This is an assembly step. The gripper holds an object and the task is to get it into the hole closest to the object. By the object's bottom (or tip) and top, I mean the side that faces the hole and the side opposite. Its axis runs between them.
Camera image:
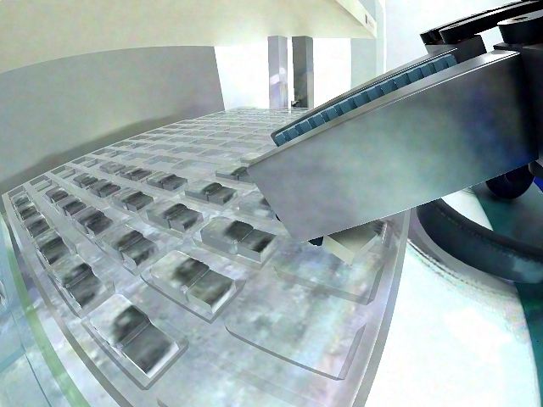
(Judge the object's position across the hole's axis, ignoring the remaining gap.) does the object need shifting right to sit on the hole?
yes

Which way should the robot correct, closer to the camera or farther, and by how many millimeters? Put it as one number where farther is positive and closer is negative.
+1.9 mm

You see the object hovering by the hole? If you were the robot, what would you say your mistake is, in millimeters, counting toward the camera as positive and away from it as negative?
+1.9 mm

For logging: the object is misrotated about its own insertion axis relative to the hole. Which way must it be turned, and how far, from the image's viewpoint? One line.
counterclockwise 19 degrees

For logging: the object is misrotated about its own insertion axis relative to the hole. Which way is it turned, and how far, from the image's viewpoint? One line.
clockwise 19 degrees

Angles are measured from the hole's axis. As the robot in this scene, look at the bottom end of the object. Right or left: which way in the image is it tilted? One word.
left

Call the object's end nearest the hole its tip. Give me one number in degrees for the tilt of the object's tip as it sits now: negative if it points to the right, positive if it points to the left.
+7°

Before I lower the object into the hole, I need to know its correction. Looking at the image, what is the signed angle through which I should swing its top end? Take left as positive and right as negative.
7°

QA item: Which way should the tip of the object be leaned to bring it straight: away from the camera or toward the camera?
The tip should be leaned 4° toward the camera.

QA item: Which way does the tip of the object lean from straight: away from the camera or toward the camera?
The tip leans 4° away from the camera.

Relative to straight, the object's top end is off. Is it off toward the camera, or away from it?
toward
